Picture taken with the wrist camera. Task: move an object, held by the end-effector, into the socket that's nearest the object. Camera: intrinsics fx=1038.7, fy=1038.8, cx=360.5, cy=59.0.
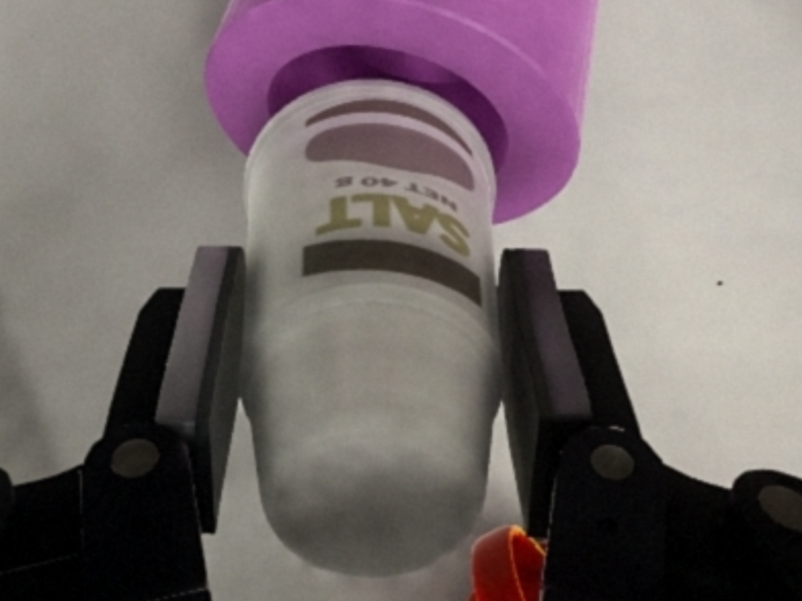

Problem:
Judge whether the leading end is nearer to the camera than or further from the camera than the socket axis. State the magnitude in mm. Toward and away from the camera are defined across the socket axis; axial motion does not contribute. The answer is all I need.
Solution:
further, 0.9 mm
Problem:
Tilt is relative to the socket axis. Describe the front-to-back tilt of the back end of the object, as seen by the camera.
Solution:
Leaning toward the camera
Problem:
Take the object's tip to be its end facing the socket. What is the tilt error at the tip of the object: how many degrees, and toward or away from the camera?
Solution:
25° away from the camera
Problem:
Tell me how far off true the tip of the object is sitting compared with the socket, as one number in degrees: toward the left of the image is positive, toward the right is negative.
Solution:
9°
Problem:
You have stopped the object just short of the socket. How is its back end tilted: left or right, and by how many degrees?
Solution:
Right, 9°
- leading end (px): [369, 187]
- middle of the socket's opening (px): [385, 127]
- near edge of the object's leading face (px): [389, 79]
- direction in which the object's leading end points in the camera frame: [0.00, -0.46, 0.89]
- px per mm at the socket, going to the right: 5.3
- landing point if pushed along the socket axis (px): [385, 130]
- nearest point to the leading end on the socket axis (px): [369, 184]
